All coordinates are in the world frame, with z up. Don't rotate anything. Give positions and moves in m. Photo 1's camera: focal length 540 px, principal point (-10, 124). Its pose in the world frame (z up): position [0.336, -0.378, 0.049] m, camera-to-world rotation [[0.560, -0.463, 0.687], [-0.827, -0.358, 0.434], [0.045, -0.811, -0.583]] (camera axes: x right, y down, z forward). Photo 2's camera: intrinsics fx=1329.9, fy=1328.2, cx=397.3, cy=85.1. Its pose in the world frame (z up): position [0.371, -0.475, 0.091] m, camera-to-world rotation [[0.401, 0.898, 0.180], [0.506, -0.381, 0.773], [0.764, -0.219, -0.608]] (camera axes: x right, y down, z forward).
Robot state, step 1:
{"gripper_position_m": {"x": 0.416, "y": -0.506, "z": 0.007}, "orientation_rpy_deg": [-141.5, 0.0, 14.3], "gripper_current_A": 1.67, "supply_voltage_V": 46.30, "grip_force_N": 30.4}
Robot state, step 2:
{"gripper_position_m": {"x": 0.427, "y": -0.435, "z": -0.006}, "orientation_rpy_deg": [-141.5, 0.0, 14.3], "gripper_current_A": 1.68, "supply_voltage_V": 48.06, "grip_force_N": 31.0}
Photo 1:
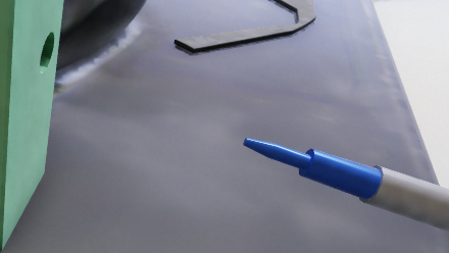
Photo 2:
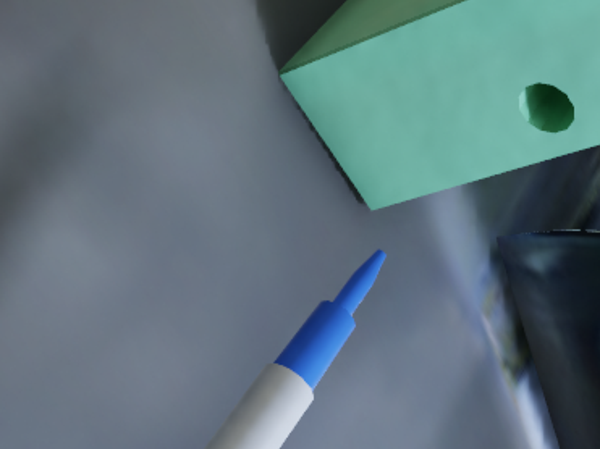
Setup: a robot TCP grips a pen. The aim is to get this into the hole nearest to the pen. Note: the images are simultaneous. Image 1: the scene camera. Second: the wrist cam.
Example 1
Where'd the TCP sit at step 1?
{"x": 0.416, "y": -0.506, "z": 0.007}
